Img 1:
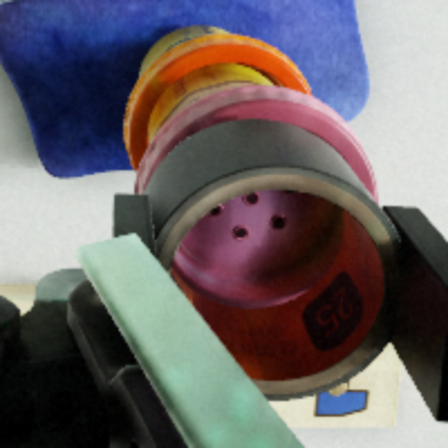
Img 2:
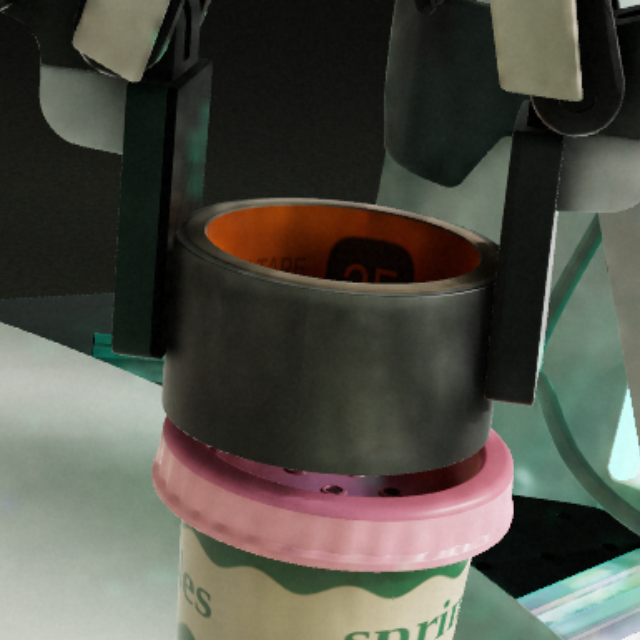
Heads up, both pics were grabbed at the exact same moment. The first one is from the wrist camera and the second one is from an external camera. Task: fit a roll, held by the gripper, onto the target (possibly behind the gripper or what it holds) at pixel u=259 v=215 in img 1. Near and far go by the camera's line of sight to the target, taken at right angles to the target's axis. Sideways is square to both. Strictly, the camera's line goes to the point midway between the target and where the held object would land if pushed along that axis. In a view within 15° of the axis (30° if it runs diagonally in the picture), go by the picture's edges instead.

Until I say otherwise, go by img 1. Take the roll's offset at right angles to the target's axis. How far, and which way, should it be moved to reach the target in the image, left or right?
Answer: 2.3 mm right
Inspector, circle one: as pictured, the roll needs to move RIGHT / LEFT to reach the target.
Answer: Right
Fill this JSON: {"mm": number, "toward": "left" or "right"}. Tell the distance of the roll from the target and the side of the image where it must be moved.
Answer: {"mm": 2.3, "toward": "right"}
